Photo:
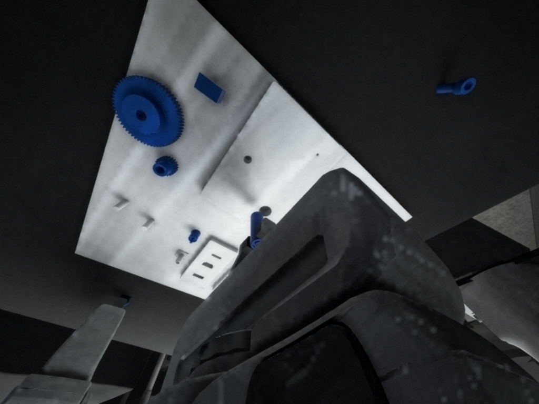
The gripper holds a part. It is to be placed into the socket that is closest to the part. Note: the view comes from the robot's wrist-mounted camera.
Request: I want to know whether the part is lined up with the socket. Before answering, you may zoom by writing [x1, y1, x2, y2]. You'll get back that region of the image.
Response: [210, 170, 310, 270]
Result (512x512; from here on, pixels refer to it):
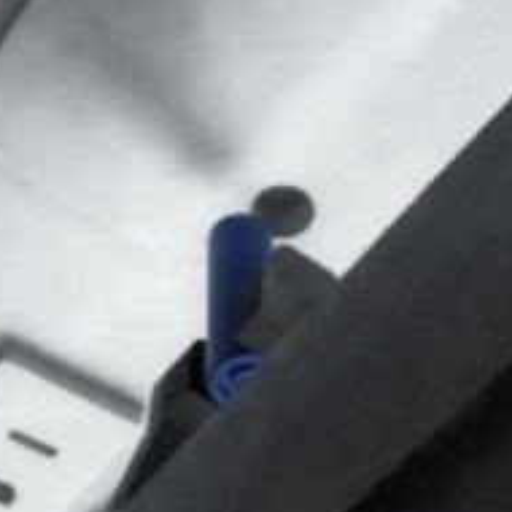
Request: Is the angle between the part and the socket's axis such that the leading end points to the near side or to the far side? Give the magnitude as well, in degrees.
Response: far side, 1°
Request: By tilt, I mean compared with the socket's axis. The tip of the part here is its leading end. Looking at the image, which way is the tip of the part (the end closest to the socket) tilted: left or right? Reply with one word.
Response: left
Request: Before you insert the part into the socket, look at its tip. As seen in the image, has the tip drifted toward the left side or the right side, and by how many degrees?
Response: The left side, 4 degrees
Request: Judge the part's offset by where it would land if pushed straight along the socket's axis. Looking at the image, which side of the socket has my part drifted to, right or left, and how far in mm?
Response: Left, 10.5 mm
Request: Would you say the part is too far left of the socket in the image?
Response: Yes
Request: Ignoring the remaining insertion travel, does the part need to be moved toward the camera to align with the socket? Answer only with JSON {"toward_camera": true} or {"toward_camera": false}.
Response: {"toward_camera": false}
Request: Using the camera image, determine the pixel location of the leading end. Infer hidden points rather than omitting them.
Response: (240, 239)
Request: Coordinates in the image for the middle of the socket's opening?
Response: (282, 212)
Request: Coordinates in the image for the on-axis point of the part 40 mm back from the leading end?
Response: (245, 351)
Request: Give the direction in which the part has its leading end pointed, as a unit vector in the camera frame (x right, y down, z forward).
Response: [-0.09, -0.49, 0.86]
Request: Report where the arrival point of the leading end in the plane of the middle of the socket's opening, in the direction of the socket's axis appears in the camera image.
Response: (242, 205)
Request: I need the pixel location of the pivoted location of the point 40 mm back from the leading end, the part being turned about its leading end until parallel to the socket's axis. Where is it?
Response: (232, 353)
